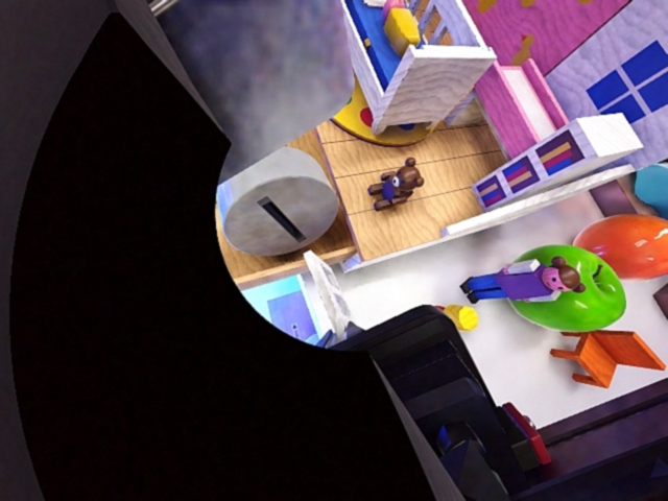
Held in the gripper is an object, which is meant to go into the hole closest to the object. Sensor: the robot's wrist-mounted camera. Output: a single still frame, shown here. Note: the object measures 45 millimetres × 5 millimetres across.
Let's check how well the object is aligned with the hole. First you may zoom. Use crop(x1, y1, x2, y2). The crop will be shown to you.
crop(180, 160, 400, 380)
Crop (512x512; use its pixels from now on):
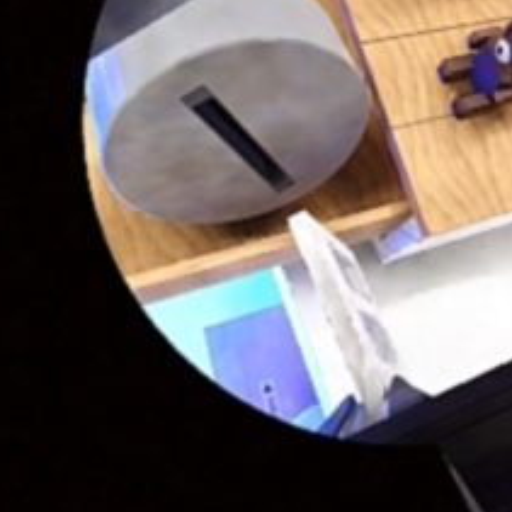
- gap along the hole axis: 26 mm
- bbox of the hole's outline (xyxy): [191, 96, 289, 186]
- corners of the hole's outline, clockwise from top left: (191, 108), (212, 96), (289, 178), (273, 186)
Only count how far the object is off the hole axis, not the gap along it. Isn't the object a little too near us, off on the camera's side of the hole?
No
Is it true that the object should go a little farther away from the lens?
No
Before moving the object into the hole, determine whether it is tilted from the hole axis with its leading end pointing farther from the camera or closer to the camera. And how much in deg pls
5 deg closer
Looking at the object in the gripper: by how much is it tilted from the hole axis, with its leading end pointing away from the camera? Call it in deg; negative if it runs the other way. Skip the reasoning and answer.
-5
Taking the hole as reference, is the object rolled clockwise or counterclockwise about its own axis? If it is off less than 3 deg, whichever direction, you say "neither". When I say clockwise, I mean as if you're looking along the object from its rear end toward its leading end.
neither
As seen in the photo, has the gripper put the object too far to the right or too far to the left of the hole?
It has put it too far to the right.
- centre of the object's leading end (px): (323, 237)
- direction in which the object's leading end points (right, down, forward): [-0.40, -0.83, 0.38]
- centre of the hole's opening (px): (247, 147)
